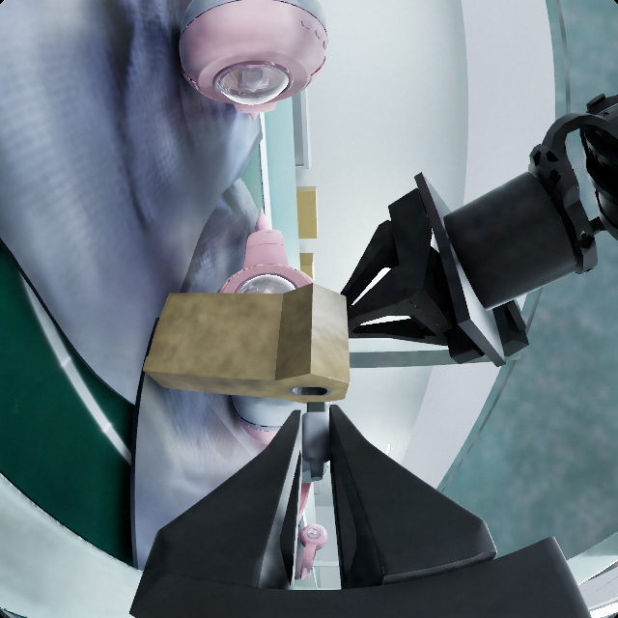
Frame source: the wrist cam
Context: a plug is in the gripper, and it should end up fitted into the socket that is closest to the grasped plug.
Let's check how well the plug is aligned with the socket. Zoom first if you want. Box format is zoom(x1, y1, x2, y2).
zoom(240, 380, 370, 510)
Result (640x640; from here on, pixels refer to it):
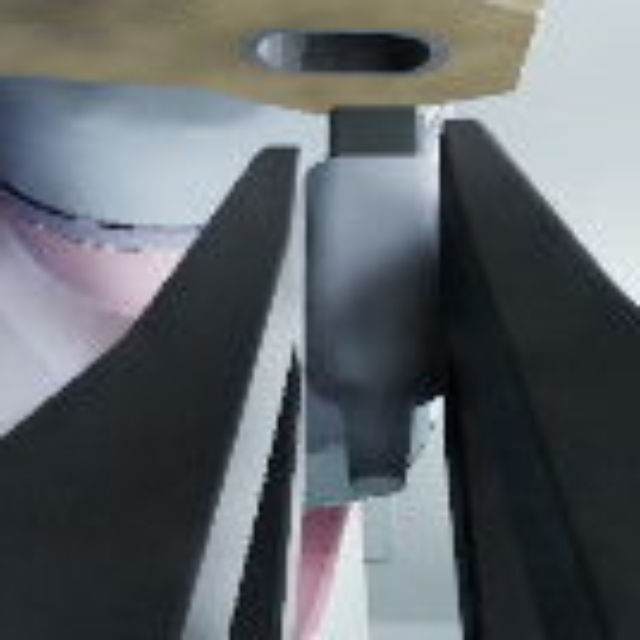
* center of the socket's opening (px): (344, 53)
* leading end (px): (376, 114)
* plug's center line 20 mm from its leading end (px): (377, 316)
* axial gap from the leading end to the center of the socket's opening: 5.7 mm
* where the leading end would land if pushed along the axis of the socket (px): (377, 53)
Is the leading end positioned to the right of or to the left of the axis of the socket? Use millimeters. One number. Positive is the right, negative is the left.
2.8
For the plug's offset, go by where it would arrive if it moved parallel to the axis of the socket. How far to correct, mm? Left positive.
2.8 mm
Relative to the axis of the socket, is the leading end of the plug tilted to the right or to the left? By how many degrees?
left, 1°
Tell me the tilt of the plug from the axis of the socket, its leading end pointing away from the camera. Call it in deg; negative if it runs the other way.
18
